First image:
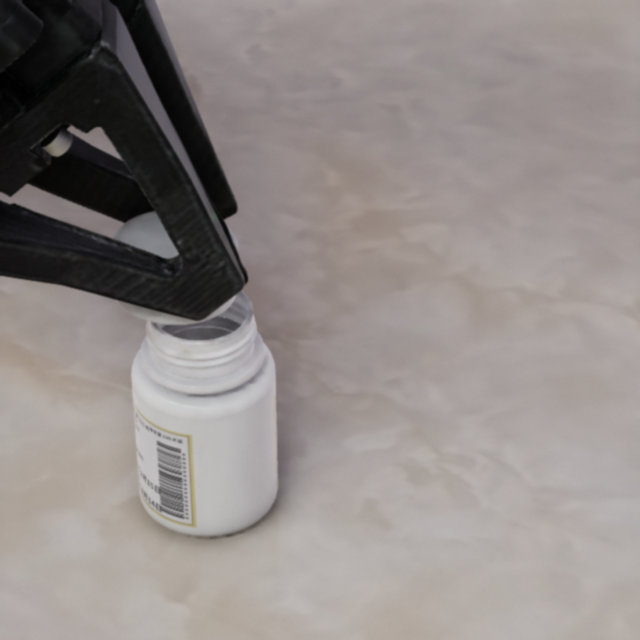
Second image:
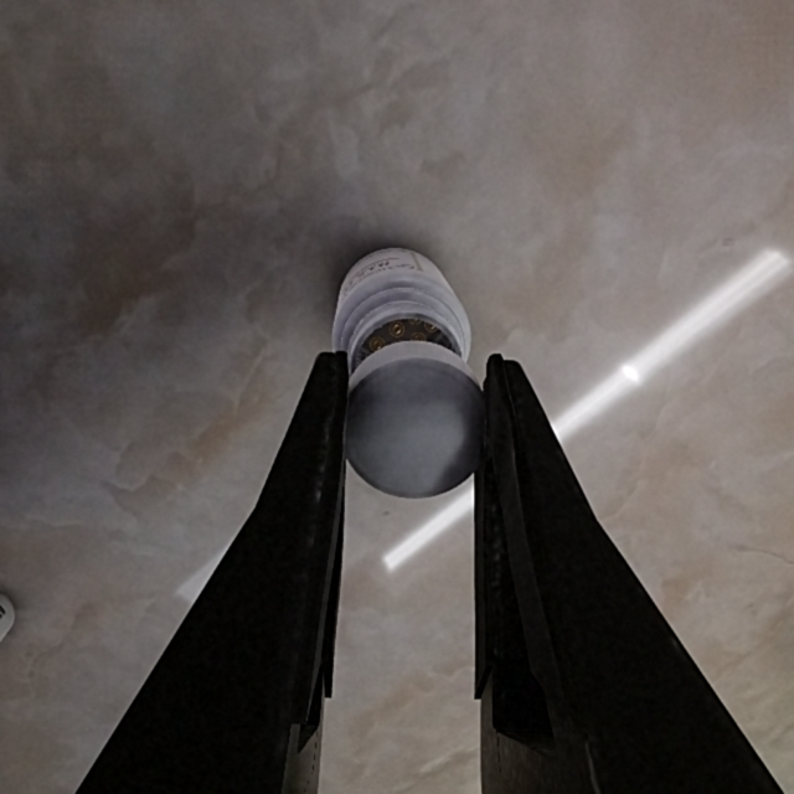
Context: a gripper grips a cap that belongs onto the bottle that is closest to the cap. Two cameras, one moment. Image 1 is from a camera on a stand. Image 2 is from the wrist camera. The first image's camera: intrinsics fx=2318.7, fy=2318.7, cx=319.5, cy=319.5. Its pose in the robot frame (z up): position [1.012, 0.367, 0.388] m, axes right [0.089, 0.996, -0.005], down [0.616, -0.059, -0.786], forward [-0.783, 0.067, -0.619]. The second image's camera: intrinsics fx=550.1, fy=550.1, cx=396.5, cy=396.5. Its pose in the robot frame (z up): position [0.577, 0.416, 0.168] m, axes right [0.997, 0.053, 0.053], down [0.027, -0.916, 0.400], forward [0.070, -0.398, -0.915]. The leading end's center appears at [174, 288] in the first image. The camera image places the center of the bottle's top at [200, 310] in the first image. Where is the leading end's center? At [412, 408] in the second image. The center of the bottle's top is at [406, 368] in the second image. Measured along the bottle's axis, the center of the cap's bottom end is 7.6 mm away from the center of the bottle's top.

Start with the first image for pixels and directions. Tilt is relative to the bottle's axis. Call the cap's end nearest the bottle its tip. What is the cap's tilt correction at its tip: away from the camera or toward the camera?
The tip needs 2° away from the camera.

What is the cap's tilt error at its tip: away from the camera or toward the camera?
The tip is off by 2° toward the camera.

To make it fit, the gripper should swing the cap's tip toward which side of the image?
Right

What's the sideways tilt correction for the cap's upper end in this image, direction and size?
Left, 4°

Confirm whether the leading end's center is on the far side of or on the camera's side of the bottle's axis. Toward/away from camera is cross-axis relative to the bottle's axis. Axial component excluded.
Camera's side

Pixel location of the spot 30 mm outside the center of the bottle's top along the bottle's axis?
[195, 204]

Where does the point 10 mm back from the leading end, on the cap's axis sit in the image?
[175, 252]

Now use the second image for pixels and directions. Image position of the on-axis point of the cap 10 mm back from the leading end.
[415, 426]

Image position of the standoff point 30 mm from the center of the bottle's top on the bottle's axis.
[419, 432]

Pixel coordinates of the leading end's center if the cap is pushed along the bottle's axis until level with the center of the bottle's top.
[410, 393]

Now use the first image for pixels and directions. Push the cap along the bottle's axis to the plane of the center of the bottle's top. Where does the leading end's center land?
[175, 314]
